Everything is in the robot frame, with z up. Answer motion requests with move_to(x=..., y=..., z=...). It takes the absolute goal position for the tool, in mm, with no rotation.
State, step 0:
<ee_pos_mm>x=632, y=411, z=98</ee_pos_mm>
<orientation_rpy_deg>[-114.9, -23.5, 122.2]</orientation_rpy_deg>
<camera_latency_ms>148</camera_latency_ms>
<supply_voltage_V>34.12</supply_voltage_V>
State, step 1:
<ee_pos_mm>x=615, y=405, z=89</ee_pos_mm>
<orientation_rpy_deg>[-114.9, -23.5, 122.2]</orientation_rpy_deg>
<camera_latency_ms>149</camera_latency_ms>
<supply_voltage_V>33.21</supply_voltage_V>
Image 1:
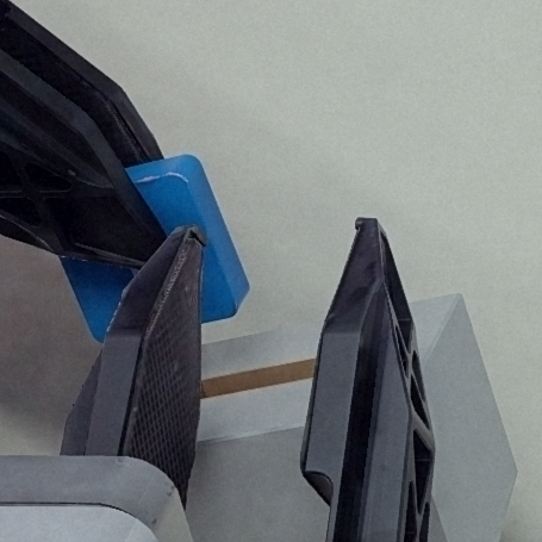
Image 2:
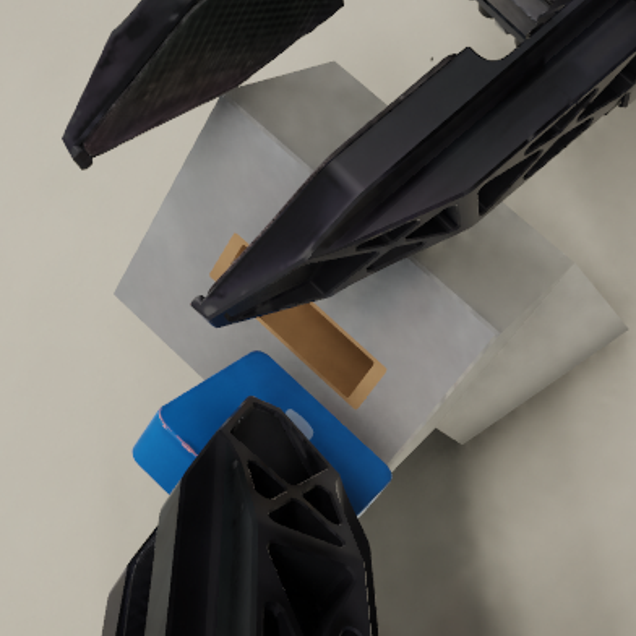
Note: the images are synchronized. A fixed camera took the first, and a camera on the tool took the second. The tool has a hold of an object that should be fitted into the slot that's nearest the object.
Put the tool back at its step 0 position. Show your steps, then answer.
Now at x=615, y=405, z=89
Move by x=17, y=6, z=9
x: 615 + 17 = 632
y: 405 + 6 = 411
z: 89 + 9 = 98
Final answer: move_to(x=632, y=411, z=98)
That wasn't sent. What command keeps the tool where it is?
move_to(x=615, y=405, z=89)
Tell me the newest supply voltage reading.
33.21 V
